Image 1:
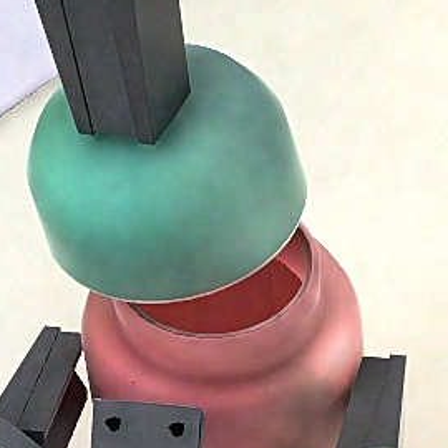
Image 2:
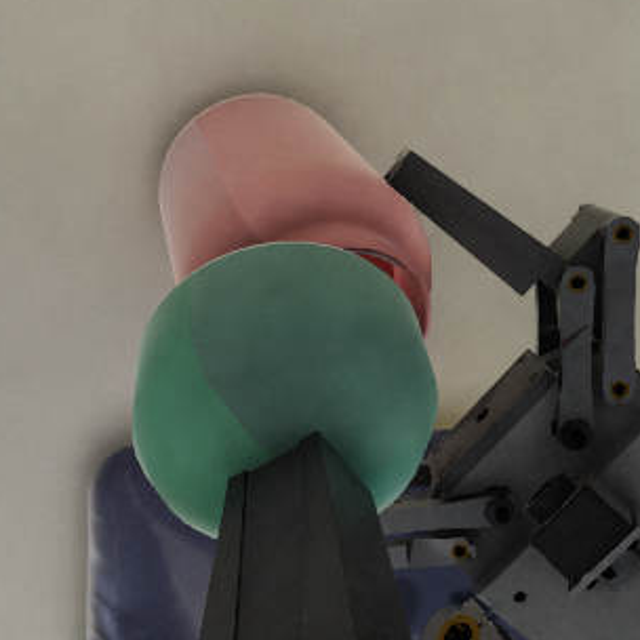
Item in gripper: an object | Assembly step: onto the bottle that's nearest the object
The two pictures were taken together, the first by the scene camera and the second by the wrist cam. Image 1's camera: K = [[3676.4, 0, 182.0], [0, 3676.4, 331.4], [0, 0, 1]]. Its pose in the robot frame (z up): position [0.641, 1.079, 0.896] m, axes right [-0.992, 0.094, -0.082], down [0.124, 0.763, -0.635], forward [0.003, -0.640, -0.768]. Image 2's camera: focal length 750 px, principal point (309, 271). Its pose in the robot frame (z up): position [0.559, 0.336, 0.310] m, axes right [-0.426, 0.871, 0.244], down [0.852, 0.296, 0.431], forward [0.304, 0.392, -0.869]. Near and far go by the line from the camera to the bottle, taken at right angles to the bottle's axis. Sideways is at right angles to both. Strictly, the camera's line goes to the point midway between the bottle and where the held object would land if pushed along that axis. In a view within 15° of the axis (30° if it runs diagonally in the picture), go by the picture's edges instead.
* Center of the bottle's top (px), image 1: (213, 262)
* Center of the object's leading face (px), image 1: (177, 210)
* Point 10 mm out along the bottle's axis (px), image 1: (210, 238)
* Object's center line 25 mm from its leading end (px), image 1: (155, 145)
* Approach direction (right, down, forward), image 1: [0.08, 0.63, 0.77]
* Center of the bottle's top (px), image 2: (335, 336)
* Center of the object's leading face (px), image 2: (279, 358)
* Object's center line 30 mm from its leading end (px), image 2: (289, 440)
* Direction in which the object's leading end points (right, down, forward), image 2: [-0.11, -0.52, 0.85]
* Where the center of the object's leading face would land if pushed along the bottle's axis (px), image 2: (274, 346)
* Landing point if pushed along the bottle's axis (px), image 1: (179, 225)
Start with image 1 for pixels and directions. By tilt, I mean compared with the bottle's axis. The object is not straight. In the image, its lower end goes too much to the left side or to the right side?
right
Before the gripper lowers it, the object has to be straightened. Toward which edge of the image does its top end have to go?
Right
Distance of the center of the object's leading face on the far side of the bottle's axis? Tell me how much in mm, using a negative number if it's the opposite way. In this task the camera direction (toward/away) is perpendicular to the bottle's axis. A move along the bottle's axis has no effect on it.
14.7
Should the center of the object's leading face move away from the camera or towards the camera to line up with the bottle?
Towards
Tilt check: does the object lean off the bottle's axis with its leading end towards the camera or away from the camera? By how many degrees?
Towards, 5 deg
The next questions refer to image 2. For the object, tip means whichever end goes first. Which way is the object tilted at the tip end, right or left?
Right
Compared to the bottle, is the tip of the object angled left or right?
Right.
